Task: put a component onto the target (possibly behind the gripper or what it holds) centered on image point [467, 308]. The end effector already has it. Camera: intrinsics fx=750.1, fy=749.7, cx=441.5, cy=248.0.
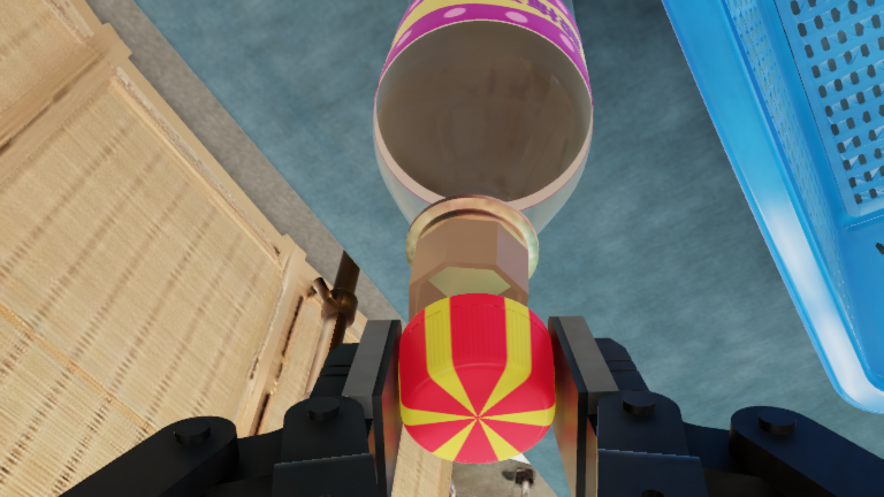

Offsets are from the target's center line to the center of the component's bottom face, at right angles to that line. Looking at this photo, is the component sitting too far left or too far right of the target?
It's sitting too far right.

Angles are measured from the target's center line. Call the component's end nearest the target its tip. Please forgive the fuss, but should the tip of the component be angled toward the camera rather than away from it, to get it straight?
Yes

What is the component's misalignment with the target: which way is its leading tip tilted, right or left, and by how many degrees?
Left, 4 degrees

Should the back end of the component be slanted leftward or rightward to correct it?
It should be slanted leftward.

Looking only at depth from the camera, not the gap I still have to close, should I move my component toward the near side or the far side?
Toward the near side.

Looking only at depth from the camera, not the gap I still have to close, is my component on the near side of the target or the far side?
It's on the far side.

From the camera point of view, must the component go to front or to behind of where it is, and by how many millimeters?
To front, 7 mm
